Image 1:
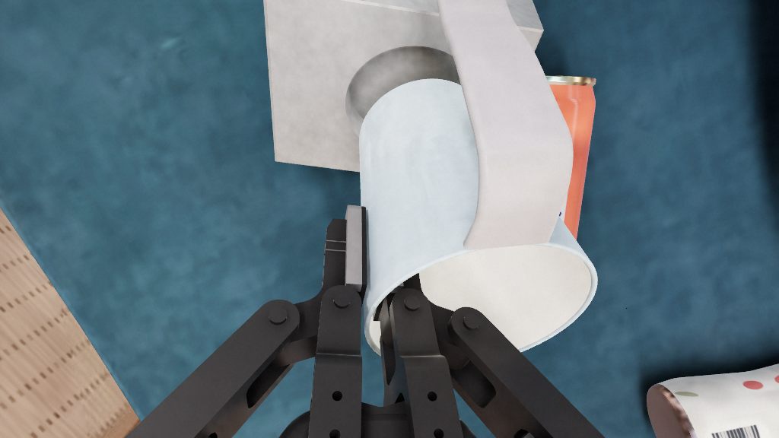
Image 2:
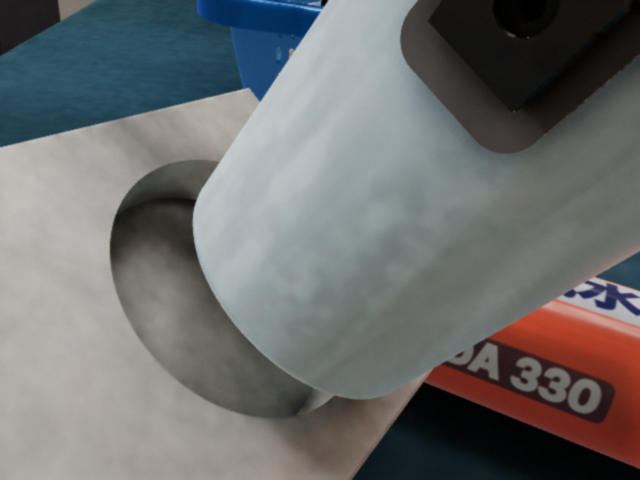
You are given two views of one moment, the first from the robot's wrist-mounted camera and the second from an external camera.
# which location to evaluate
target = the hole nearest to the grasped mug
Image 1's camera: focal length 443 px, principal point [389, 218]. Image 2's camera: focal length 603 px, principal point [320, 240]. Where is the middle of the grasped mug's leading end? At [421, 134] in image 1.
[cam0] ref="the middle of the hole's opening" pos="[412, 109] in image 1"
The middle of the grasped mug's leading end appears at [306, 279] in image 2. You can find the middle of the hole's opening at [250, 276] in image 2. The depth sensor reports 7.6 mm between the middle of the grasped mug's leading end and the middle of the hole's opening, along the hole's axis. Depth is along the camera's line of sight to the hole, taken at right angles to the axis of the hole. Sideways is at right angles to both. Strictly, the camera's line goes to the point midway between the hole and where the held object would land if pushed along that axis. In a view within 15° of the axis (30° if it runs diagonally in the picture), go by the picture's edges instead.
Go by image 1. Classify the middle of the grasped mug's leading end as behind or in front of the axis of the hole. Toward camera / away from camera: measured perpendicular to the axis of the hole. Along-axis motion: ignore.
behind
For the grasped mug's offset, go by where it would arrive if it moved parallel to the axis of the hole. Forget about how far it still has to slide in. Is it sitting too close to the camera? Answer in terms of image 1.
No
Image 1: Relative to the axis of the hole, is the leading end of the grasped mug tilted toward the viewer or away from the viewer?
away
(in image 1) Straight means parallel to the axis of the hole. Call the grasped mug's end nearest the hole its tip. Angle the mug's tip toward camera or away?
toward
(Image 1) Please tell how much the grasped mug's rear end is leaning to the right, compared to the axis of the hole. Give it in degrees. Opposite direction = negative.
10
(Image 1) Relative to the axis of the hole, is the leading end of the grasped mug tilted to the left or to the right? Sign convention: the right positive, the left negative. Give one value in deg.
-10
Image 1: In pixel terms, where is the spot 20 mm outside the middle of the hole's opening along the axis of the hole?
[412, 135]
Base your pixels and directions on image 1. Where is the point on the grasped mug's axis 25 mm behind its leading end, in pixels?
[432, 166]
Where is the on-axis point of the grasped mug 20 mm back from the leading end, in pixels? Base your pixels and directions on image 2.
[363, 226]
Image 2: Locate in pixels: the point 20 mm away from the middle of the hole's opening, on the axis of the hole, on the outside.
[300, 232]
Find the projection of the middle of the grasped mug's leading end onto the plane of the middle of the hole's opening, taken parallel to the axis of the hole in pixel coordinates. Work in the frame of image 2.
[287, 294]
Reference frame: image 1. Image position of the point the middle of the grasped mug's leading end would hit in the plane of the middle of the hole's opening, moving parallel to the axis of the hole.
[421, 124]
